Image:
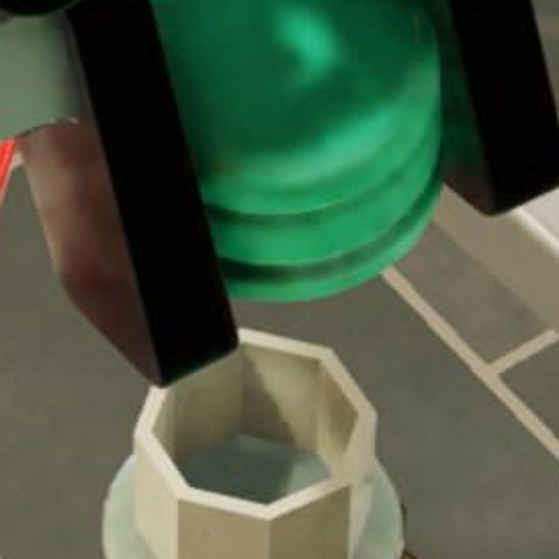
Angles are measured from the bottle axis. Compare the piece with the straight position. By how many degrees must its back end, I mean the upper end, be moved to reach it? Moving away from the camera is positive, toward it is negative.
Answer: +3°

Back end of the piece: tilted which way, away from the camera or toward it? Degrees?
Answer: Toward the camera, 3°

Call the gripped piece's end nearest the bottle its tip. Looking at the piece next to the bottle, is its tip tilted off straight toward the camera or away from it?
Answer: Its tip is tilted off away from the camera.

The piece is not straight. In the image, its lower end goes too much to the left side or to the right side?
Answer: right

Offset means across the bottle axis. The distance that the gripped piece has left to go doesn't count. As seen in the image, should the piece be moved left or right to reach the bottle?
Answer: Left

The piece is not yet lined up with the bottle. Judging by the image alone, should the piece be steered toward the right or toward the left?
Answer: Toward the left

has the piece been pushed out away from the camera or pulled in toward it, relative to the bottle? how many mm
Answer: pushed out away from the camera, 0.9 mm

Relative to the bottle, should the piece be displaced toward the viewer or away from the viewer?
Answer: Toward the viewer

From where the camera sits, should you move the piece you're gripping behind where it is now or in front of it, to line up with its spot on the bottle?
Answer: In front
